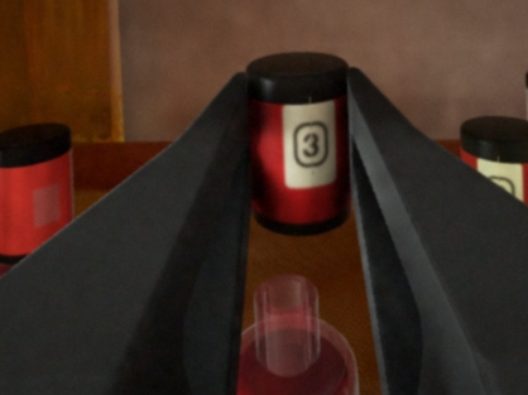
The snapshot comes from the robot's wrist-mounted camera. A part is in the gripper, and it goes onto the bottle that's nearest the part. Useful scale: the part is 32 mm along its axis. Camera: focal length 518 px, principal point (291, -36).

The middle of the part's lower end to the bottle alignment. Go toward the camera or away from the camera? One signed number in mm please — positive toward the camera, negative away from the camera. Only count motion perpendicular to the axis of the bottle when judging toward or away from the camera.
+7
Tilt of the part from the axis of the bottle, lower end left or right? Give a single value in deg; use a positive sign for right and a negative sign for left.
0
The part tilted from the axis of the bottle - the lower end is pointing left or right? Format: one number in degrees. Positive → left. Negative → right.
0
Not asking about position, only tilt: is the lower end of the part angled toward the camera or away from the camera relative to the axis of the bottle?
away
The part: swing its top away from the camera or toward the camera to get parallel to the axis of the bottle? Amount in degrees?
away, 3°
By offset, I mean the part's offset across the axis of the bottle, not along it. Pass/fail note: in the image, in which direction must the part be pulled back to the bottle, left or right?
Left
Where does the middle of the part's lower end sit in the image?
(302, 207)
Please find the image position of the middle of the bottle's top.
(285, 293)
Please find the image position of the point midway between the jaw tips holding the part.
(298, 92)
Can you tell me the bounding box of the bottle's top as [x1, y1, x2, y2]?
[253, 274, 318, 316]
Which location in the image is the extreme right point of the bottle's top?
(318, 292)
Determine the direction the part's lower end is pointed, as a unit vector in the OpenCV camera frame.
[0.03, 1.00, 0.06]
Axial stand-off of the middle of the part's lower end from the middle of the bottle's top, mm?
14 mm
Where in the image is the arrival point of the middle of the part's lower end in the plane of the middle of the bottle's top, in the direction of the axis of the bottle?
(304, 272)
